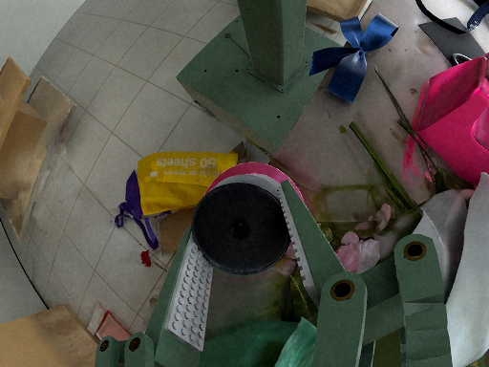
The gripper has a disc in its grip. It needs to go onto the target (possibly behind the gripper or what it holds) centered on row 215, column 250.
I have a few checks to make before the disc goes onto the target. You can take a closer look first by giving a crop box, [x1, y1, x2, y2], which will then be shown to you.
[140, 140, 350, 350]
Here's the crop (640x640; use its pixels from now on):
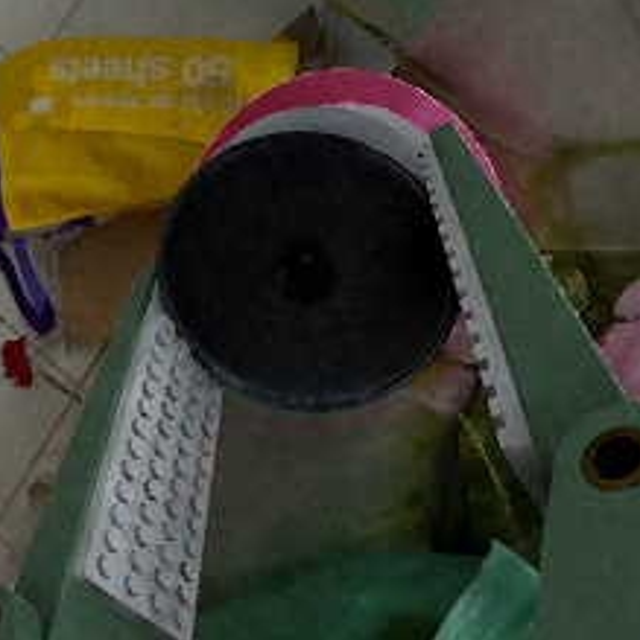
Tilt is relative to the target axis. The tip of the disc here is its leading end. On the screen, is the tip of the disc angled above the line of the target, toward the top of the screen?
Yes
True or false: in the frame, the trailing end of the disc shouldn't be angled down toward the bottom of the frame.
True
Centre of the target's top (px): (337, 232)
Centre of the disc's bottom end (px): (320, 235)
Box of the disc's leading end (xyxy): [193, 106, 452, 349]
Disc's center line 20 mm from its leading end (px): (307, 276)
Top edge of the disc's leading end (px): (315, 106)
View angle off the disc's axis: 21 deg
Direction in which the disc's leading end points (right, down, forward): [0.11, -0.20, 0.97]
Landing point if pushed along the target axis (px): (341, 233)
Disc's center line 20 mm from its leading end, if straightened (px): (302, 238)
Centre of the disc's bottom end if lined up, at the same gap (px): (315, 234)
